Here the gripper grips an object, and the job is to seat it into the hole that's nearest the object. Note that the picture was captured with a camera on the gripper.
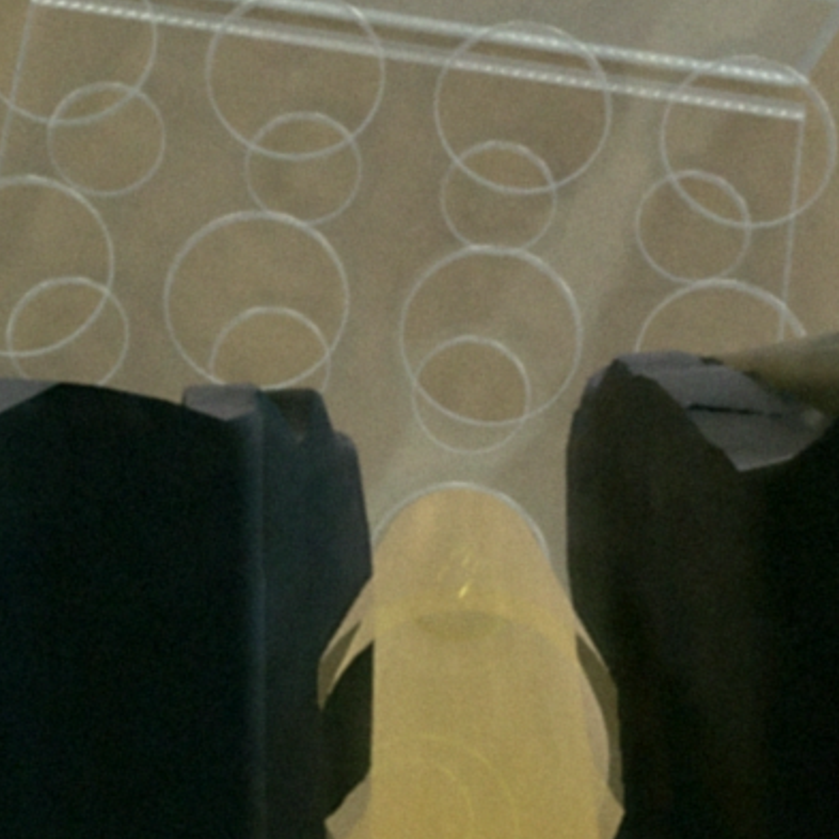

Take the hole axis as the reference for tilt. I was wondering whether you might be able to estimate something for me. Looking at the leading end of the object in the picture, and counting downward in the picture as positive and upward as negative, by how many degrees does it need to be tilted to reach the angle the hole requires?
+10°

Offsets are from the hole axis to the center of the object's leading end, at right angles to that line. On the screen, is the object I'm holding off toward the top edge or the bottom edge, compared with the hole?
top

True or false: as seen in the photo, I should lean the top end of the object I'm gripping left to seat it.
False

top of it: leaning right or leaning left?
left
